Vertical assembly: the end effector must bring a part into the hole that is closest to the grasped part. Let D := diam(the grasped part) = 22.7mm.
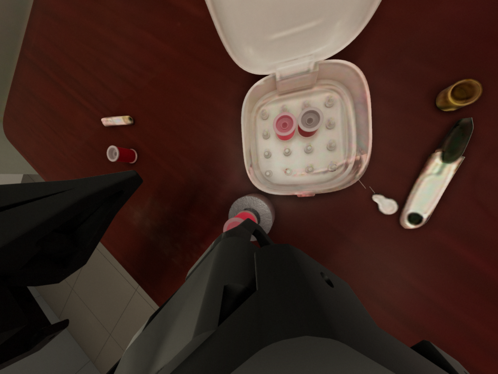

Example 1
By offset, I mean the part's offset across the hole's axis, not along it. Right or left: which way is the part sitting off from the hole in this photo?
right
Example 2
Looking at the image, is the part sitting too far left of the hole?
No
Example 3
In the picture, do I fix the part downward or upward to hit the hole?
Fix it downward in the picture.
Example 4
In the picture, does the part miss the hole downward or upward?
It misses upward in the picture.
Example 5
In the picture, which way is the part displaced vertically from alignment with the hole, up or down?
Up
